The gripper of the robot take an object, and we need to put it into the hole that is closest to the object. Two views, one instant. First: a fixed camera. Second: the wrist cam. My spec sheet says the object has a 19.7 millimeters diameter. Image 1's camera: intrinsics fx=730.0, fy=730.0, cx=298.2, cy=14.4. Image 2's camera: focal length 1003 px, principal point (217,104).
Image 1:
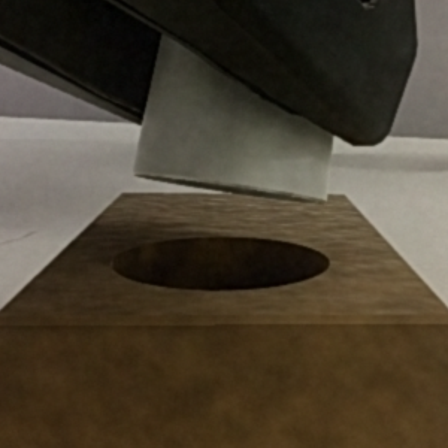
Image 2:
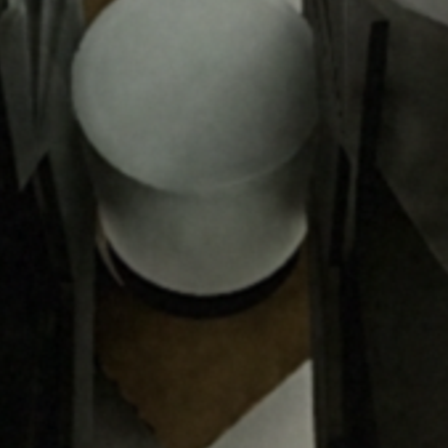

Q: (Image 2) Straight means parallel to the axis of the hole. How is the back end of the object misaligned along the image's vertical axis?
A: Tilted up
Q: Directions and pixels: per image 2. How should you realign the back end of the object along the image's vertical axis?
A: Tilt it down
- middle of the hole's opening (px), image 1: (222,259)
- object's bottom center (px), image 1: (229,189)
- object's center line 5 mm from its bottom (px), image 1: (237,140)
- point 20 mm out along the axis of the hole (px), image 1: (227,59)
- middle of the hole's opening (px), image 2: (201,205)
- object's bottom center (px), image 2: (205,190)
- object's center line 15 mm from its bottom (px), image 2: (201,113)
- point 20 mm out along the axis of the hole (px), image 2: (197,163)
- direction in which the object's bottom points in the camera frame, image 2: [0.01, 0.47, 0.88]
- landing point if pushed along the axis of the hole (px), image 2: (206,203)
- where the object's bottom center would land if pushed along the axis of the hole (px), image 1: (227,260)
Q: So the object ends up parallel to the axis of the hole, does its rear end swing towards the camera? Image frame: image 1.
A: yes
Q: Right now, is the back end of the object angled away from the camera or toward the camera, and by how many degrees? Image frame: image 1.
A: Away from the camera, 10 degrees
